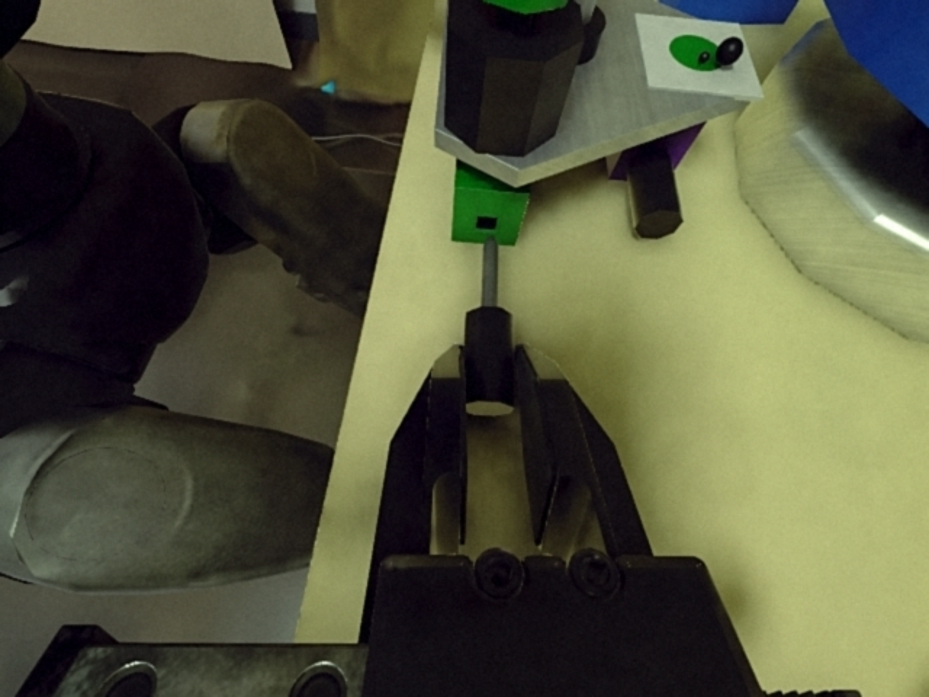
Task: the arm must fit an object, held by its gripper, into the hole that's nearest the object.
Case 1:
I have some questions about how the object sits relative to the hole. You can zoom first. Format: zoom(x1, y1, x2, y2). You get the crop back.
zoom(440, 170, 590, 320)
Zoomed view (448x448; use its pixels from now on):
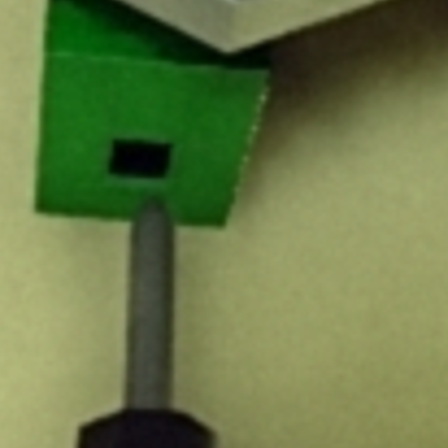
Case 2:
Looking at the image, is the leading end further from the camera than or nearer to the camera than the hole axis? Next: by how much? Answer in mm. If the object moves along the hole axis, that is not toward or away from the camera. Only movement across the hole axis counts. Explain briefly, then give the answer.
Leading end at (153, 199), hole at (139, 163)
Gap along the axis ≈ 2.7 mm
Pushed straight in, it lands at (154, 179)
Its miss has a component of 15.5 px further from the camera
Scale that way ≈ 6.16 px/mm
Offset = 15.5 / 6.16 = 2.5 mm
=> further, 2.5 mm
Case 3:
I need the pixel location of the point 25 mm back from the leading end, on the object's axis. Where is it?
(148, 403)
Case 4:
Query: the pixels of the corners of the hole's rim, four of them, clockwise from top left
(112, 141), (172, 145), (165, 184), (109, 180)
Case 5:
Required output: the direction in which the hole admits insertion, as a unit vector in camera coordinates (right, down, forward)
[0.06, -0.92, 0.40]
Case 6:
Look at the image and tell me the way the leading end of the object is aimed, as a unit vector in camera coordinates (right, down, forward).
[0.05, -0.92, 0.40]
